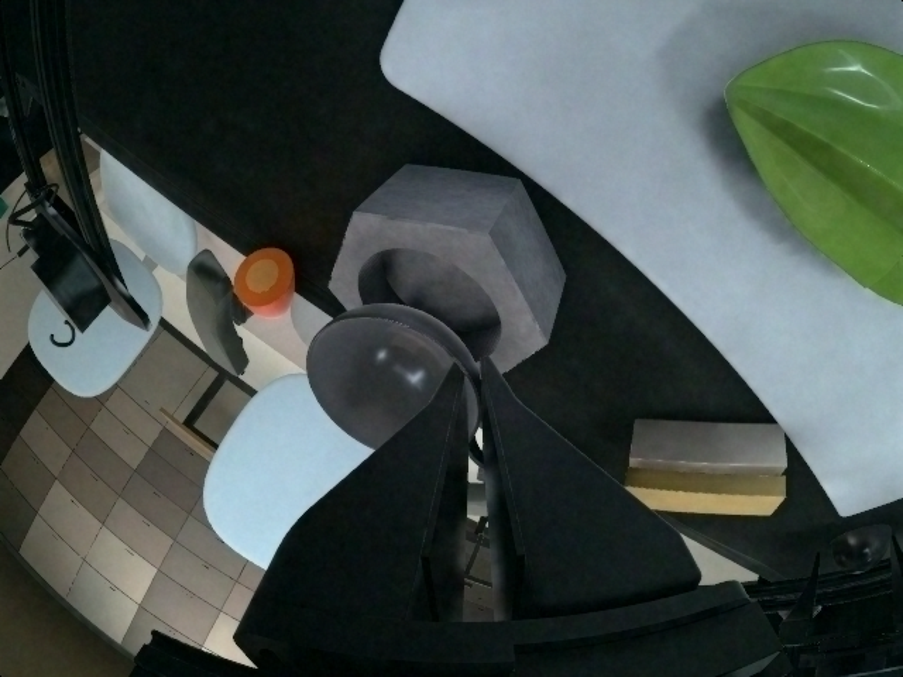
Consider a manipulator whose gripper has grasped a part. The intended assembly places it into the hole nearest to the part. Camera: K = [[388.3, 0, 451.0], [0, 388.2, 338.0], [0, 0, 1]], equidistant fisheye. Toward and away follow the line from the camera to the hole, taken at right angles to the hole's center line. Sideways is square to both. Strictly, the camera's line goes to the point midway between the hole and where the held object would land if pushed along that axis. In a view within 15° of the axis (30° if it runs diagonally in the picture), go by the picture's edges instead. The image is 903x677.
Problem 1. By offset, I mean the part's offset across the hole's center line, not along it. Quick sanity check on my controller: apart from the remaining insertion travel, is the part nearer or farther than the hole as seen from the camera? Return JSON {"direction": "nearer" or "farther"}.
{"direction": "farther"}

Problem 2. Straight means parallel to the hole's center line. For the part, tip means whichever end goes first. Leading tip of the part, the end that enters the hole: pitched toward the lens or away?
Away

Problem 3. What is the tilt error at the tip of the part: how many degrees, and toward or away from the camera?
17° away from the camera
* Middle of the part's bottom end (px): [418, 345]
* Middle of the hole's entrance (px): [425, 312]
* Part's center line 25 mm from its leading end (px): [388, 395]
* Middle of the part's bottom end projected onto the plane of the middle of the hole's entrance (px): [424, 334]
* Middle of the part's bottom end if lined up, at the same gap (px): [419, 323]
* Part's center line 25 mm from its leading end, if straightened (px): [382, 408]
